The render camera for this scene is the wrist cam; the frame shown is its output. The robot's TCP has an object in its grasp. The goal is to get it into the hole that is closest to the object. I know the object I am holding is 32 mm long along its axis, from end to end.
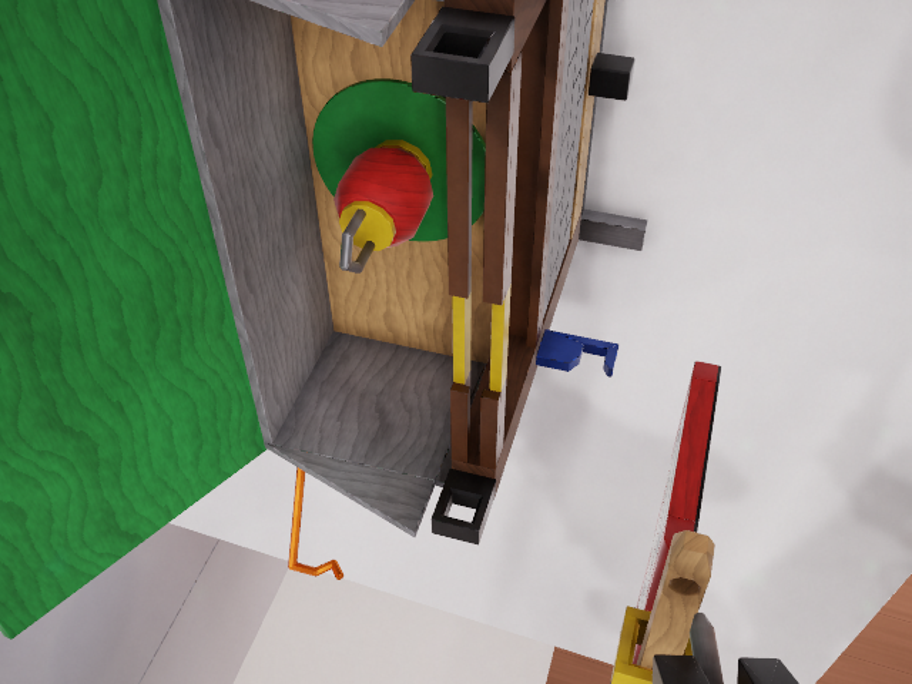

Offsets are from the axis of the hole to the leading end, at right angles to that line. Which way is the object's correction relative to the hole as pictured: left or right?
Left

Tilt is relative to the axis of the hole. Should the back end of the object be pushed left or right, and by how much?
Left, 14.6°

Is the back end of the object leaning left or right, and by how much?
Right, 14.6°

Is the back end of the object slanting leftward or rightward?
It slants rightward.

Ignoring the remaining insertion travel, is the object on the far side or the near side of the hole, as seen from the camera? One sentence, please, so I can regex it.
It is on the far side.

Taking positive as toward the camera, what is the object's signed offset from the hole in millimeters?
-4.2 mm
